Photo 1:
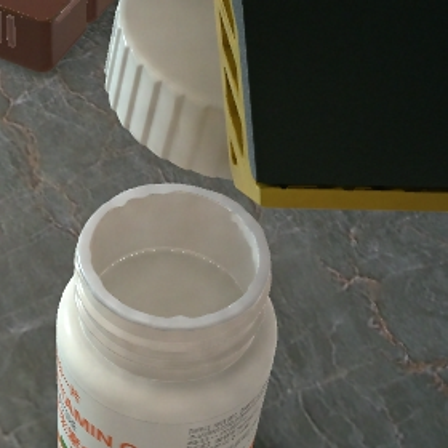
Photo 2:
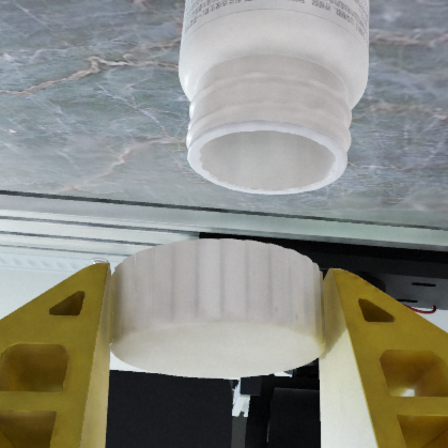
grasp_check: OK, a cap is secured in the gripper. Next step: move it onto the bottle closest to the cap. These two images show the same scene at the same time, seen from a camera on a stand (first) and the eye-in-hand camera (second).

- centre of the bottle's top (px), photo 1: (174, 251)
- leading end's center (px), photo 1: (225, 88)
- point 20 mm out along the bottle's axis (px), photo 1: (182, 175)
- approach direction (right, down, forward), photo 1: [0.02, 0.65, 0.76]
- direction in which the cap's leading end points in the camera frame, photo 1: [-0.08, 0.60, 0.80]
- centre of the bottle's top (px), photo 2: (266, 163)
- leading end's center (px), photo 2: (217, 281)
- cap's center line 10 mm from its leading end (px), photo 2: (217, 329)
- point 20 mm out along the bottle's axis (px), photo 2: (261, 248)
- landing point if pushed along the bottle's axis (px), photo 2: (228, 142)
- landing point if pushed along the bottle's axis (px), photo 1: (208, 210)

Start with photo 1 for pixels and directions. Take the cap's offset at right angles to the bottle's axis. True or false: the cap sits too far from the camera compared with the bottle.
True

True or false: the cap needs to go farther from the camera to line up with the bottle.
False

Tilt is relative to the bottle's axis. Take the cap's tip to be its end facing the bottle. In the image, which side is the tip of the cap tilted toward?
Left

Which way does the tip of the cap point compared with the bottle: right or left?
Left

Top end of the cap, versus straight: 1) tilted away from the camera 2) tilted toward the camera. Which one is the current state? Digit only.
2

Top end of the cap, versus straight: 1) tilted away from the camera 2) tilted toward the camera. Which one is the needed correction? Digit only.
1

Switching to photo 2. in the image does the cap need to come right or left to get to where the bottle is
right
